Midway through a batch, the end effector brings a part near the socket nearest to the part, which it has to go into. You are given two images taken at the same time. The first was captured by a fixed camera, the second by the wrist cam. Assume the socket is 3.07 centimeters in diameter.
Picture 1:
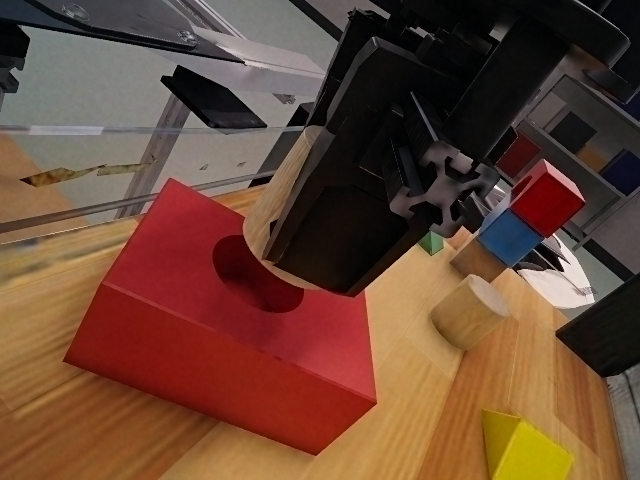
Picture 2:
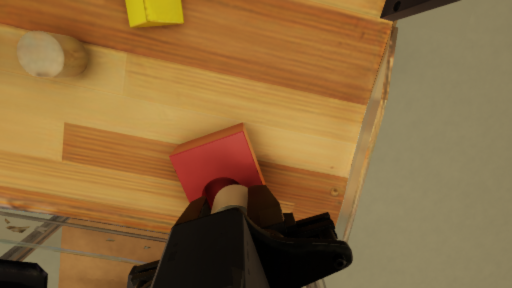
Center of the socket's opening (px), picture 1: [260, 271]
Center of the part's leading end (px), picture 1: [289, 249]
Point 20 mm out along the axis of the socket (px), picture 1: [294, 224]
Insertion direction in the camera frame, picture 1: [-0.54, 0.69, 0.47]
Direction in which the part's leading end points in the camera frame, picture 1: [-0.55, 0.69, 0.46]
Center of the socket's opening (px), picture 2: [223, 197]
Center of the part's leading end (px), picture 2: [235, 204]
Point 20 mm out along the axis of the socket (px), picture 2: [221, 211]
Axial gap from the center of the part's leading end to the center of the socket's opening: 18.0 mm
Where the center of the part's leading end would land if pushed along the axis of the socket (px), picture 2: [236, 193]
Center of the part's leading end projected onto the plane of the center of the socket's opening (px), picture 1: [257, 292]

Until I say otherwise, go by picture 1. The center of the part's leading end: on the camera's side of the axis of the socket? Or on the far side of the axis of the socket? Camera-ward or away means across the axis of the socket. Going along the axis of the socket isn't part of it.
Camera's side

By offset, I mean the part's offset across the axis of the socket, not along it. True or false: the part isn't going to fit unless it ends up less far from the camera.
False

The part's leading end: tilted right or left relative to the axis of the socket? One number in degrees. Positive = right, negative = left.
0

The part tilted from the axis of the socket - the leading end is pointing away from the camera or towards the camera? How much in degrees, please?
Towards, 1°

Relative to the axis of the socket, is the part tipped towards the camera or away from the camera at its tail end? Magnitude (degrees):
Away, 1°

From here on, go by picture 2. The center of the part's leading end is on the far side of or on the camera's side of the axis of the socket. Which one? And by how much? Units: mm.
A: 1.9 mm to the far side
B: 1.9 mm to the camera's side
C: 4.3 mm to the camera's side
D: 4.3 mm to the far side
C

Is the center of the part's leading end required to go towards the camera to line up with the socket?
No
